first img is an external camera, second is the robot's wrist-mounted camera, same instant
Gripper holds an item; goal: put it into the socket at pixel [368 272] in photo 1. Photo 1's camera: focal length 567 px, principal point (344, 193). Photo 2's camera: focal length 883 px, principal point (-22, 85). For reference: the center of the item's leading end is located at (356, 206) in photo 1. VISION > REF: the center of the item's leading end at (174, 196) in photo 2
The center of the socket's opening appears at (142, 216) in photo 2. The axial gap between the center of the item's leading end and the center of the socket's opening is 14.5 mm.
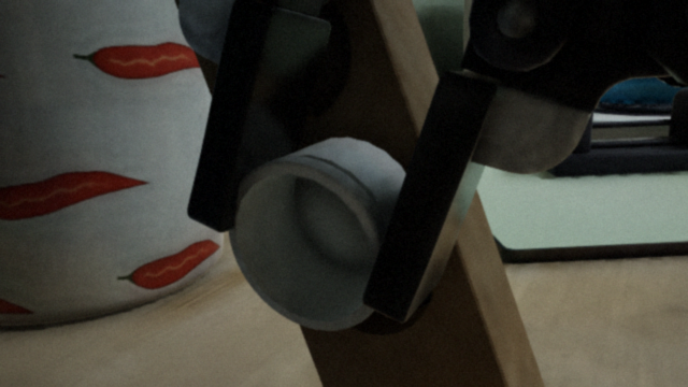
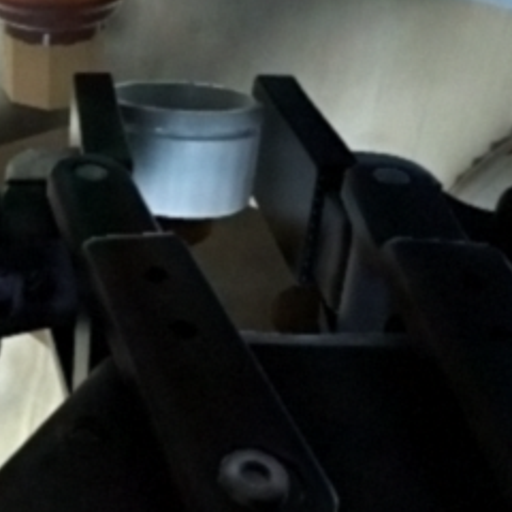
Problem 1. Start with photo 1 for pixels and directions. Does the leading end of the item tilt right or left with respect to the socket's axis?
right
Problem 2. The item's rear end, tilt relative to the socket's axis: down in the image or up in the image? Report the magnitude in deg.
down, 7°
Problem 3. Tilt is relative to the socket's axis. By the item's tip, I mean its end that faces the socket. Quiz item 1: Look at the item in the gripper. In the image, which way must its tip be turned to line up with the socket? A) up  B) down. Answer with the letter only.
B
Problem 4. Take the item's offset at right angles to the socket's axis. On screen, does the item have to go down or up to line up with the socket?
Down
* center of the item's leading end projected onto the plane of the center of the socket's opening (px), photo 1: (383, 188)
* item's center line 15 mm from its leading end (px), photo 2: (179, 119)
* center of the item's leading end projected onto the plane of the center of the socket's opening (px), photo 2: (169, 264)
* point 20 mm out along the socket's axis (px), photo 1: (328, 310)
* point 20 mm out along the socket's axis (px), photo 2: (147, 130)
